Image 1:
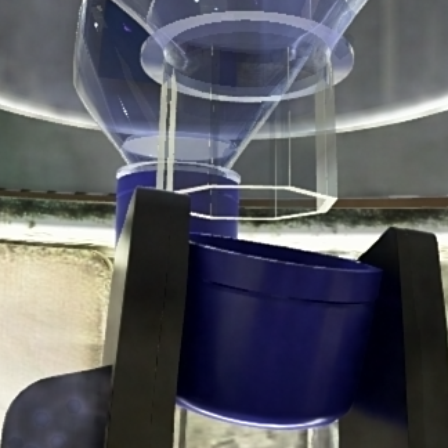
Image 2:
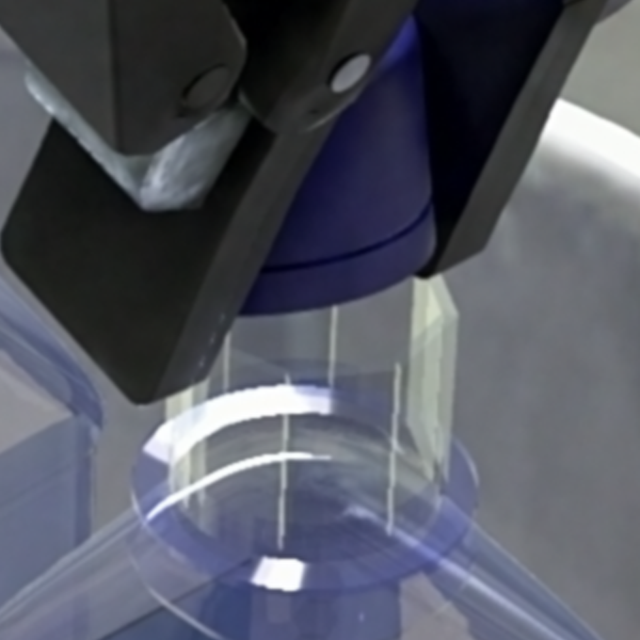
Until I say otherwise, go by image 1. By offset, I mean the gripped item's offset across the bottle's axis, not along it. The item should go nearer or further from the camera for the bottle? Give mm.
Nearer, 4 mm.
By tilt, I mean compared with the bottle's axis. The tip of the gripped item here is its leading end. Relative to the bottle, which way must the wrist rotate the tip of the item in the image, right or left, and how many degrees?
Left, 10 degrees
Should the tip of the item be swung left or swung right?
It should be swung left.
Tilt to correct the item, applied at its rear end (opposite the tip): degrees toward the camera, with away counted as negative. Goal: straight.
12°
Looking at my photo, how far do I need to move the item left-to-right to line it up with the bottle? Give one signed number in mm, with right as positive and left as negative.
-4 mm
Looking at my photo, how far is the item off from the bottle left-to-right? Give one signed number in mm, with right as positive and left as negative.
+4 mm
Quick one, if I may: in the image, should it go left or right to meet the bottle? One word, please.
left
